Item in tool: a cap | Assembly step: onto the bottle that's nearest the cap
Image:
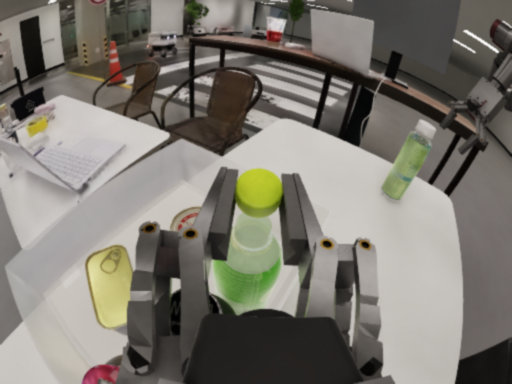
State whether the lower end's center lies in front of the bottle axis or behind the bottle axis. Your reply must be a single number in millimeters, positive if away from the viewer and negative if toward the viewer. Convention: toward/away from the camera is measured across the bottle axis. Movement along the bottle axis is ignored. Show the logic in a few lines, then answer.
Lower end at [258, 196], bottle at [254, 223]
Gap along the axis ≈ 18.7 mm
Pushed straight on, it lands at [255, 215]
Its miss has a component of 8.9 px away from the viewer
Scale that way ≈ 1.07 px/mm
Offset = 8.9 / 1.07 = 8.3 mm
Final answer: 8.3
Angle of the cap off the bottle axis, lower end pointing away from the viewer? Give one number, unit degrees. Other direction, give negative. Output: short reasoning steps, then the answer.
If it were straight, the cap would be seen about 46° from end-on
It's seen about 29° from end-on
Its upper end leans 46 - 29 = 17° toward the viewer, so its lower end points away from the viewer
Final answer: 17
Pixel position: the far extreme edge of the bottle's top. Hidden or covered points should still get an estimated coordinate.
[256, 210]
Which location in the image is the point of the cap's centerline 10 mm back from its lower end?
[259, 189]
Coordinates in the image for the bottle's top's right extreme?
[272, 227]
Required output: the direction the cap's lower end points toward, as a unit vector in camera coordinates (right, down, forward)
[-0.06, 0.50, 0.86]
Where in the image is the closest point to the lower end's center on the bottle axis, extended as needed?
[257, 205]
